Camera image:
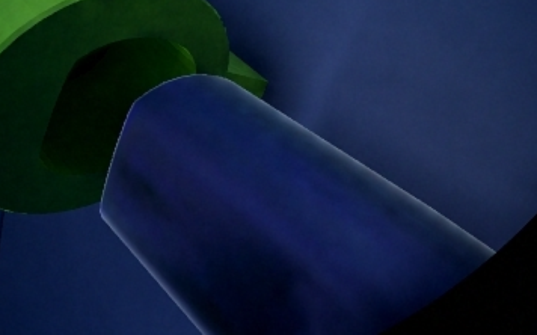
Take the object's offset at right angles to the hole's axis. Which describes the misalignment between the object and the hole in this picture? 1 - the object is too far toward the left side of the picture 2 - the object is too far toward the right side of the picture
2
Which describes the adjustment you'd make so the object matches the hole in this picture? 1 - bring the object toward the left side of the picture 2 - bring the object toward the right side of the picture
1
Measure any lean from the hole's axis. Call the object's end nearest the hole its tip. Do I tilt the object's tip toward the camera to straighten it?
Yes.
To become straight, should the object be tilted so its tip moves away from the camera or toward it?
It should be tilted so its tip moves toward the camera.
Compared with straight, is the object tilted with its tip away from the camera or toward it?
It's tilted with its tip away from the camera.
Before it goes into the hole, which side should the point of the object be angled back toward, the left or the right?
It should be angled back toward the right.
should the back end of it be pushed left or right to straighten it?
left
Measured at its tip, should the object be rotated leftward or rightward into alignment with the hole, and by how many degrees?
Rightward, 4°
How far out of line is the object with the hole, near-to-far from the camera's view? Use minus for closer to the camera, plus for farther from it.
+1.4 mm
